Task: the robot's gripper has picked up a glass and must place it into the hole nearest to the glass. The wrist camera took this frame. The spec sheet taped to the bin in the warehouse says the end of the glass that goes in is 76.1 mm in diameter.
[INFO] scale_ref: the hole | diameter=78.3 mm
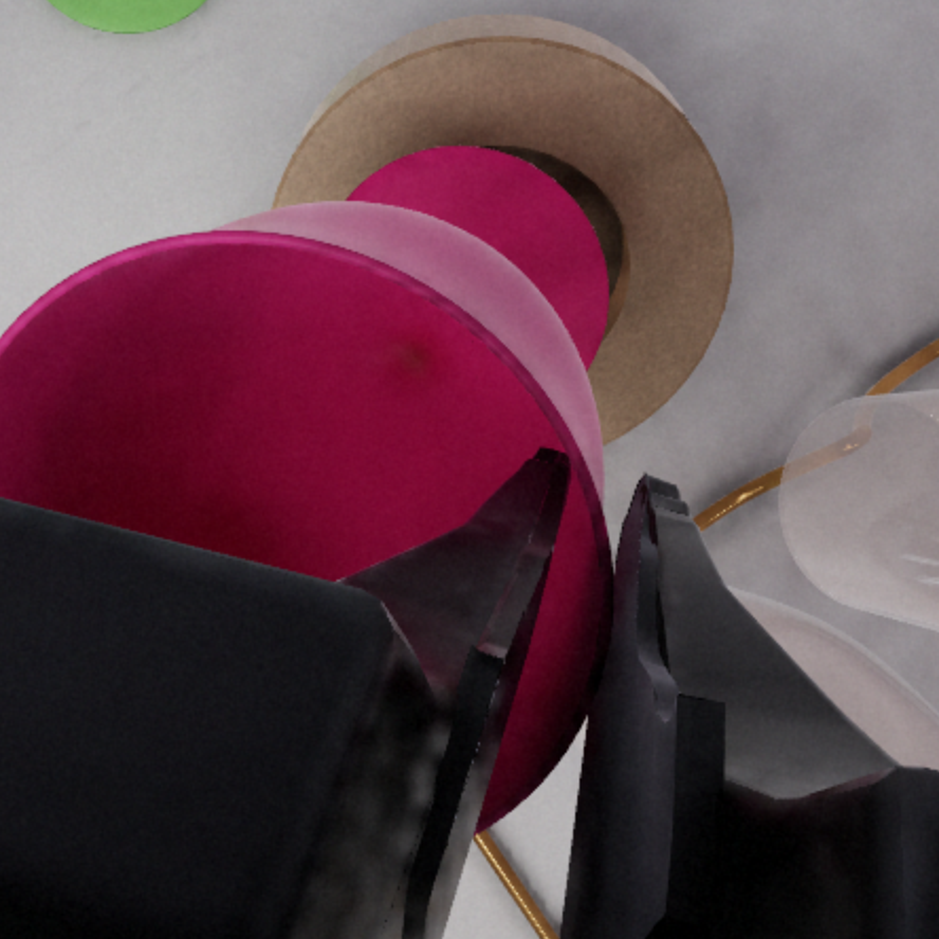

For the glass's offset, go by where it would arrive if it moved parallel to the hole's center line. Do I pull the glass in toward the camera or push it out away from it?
Push it out away from the camera, 12.5 mm.
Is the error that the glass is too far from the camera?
No
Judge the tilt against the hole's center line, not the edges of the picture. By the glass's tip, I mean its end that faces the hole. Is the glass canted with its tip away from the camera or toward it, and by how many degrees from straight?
Tip away from the camera, 12.3°
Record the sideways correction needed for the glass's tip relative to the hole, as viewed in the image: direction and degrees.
Left, 7.8°
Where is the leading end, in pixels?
[458, 295]
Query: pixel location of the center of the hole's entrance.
[495, 275]
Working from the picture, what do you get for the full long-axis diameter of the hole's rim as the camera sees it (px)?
266
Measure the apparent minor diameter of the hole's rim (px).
244
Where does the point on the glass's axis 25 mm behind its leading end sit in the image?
[443, 317]
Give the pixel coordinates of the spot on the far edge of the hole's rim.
[497, 391]
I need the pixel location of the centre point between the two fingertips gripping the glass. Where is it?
[613, 468]
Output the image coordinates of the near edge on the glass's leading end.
[458, 145]
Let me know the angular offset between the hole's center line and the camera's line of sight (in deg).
22.8
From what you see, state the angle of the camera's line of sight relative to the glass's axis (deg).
14.4
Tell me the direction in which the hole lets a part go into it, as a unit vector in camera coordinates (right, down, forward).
[0.06, -0.48, 0.88]
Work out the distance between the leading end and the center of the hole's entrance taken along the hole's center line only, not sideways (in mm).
42.5
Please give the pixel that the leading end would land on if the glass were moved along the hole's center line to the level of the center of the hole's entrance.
[459, 236]
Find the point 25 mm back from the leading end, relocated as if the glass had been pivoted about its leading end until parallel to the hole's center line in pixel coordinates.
[458, 338]
